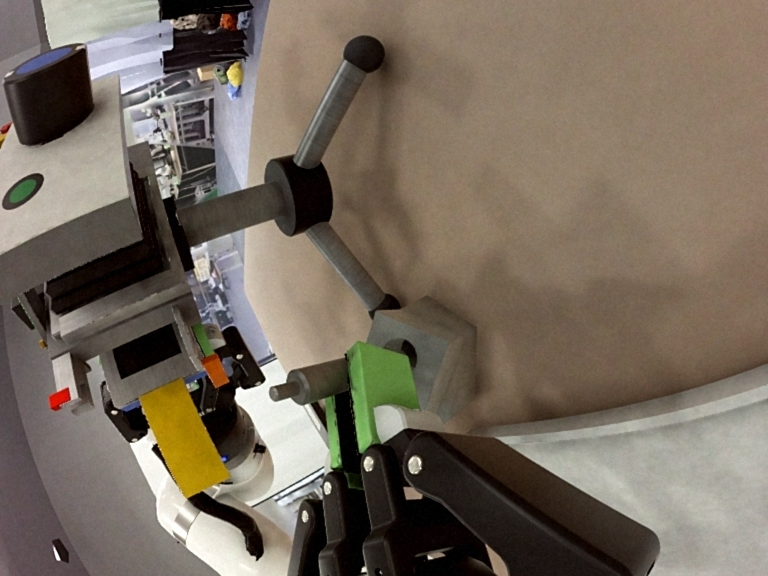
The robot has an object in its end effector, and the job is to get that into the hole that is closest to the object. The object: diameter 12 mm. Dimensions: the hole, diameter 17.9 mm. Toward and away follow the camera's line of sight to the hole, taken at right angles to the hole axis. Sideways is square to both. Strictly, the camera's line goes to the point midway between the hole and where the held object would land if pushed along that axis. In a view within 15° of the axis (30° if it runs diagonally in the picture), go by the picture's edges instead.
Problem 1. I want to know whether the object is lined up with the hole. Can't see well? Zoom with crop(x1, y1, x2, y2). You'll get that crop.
crop(360, 320, 460, 420)
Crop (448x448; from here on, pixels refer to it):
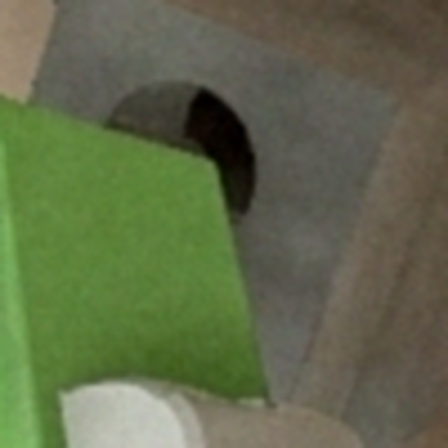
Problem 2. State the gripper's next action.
Tilt the object's tail end 9° toward the viewer, pivoting on its leading end. Move the object 2.8 mm away from the viewer. Then slide it straight in.
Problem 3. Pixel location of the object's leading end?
[190, 161]
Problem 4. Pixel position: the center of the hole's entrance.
[174, 167]
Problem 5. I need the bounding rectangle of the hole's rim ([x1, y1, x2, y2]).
[97, 79, 256, 253]
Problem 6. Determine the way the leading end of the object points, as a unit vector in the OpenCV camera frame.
[0.60, -0.02, 0.80]
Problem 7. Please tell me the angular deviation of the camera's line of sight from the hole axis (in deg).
27°
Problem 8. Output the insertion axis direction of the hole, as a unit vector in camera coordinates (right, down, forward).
[0.47, 0.04, 0.88]
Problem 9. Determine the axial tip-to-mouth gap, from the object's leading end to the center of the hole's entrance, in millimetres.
1.8 mm
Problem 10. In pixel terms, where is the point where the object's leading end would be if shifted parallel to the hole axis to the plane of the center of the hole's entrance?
[198, 158]
